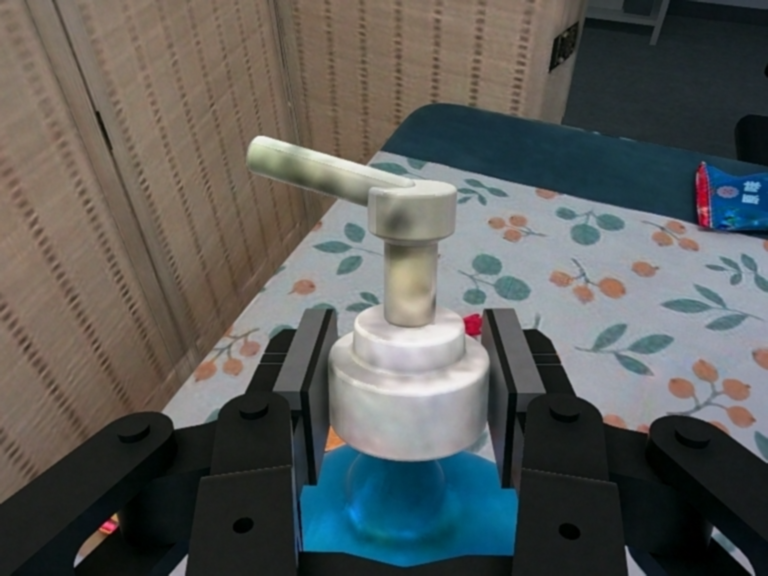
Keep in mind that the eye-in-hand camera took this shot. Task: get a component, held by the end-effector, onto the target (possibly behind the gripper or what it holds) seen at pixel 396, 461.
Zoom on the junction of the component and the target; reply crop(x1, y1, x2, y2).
crop(230, 146, 660, 576)
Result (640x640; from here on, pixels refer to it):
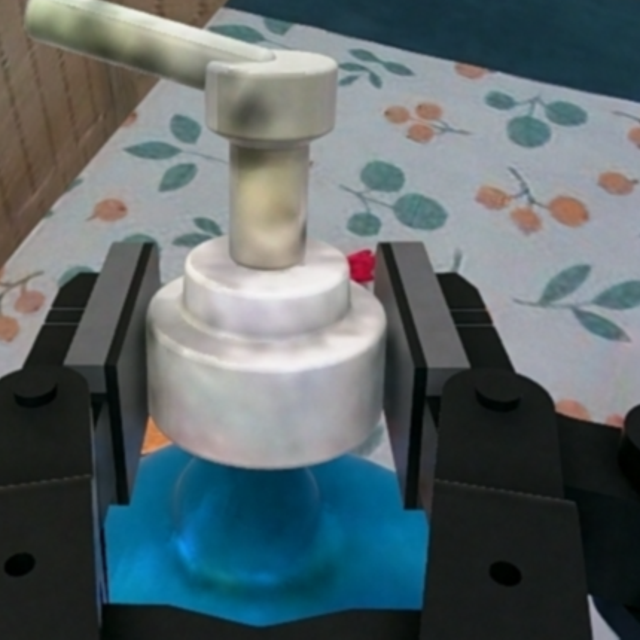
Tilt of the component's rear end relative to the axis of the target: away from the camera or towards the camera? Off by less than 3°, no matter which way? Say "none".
Away
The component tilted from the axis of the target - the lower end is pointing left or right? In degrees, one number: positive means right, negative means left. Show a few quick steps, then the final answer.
Lower end at (263, 402)
50 mm back along its center line: (271, 82)
If it were straight, that would be at (277, 155)
The difference has a component of 7.9 px left
At about 7.94 px/mm, that's 7.9 / 7.94 = 1.0 mm
Its rear end leans asin(1.0 / 50) = 1° that way, so its lower end points right
Answer: 1
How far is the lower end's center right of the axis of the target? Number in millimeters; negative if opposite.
2.2
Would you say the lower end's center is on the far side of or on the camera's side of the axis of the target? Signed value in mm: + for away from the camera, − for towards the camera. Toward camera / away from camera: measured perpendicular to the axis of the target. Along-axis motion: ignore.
-11.2
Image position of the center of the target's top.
(248, 470)
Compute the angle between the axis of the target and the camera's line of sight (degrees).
30
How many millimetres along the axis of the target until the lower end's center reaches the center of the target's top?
40.3 mm
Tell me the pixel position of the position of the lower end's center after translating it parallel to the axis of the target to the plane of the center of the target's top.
(257, 525)
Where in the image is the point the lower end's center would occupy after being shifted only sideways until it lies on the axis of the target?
(253, 343)
